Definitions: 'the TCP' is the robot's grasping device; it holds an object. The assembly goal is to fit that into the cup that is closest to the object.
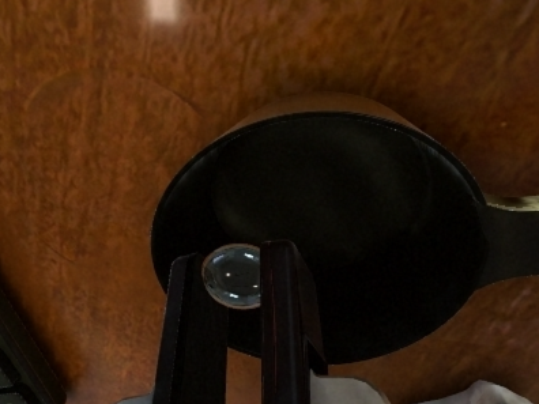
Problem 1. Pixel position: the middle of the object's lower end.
(242, 264)

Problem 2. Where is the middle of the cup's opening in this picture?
(305, 259)

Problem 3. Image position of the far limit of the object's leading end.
(239, 286)

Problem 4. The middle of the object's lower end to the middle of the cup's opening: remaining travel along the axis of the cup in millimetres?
11.2 mm

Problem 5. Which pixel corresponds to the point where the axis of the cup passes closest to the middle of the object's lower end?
(303, 290)

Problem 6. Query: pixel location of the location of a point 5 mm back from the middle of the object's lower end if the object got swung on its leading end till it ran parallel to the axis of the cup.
(238, 279)

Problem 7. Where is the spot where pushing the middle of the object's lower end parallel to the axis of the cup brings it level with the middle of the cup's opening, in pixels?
(250, 236)

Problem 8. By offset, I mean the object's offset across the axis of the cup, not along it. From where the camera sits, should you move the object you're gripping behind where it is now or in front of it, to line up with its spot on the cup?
Behind

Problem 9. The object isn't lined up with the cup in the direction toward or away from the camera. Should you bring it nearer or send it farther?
Farther

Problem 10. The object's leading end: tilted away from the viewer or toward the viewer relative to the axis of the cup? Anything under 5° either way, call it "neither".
toward
